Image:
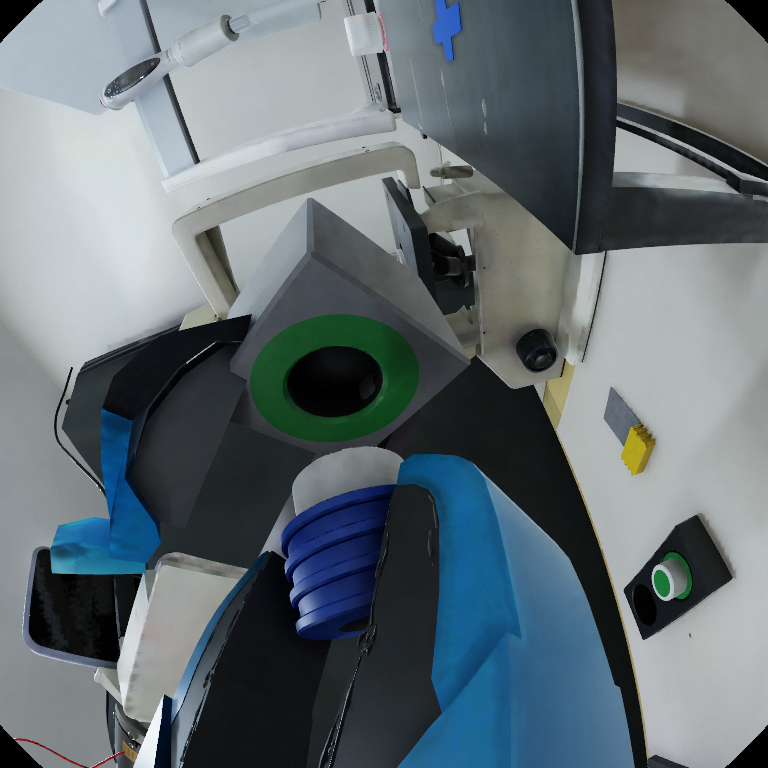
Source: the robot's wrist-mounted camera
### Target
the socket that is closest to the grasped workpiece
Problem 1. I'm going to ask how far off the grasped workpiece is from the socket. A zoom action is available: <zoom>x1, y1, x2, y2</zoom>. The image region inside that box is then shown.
<zoom>200, 360, 510, 670</zoom>
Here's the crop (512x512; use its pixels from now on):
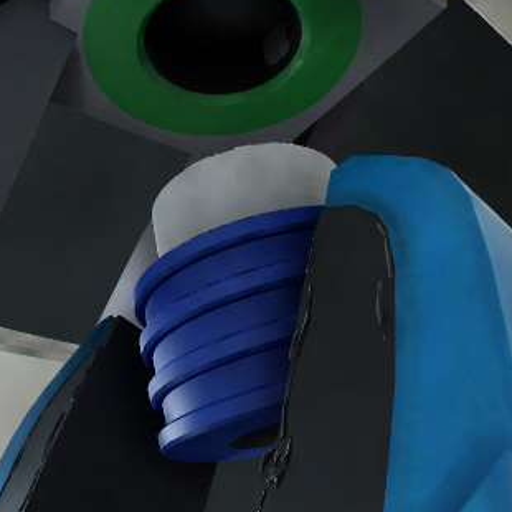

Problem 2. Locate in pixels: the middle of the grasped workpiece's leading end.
[246, 199]

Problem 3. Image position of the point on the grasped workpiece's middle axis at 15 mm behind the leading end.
[269, 278]

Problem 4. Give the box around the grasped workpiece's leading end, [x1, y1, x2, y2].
[151, 138, 337, 247]

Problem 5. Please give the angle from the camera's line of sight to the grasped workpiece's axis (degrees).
59°

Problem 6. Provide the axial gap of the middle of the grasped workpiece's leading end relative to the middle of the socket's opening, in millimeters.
35.8 mm

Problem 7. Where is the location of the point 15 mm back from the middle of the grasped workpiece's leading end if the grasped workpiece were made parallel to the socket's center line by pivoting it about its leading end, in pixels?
[260, 280]

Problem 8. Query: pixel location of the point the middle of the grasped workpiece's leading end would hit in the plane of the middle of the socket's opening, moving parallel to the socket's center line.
[223, 53]

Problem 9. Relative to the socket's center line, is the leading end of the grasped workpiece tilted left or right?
left

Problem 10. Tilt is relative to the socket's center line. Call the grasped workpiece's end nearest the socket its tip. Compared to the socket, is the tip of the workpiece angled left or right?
Left.

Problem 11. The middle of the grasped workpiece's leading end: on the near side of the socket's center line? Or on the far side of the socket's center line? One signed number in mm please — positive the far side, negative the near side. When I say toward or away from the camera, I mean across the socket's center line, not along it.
2.0

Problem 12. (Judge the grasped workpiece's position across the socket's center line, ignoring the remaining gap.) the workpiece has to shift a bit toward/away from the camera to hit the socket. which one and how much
toward, 2.0 mm
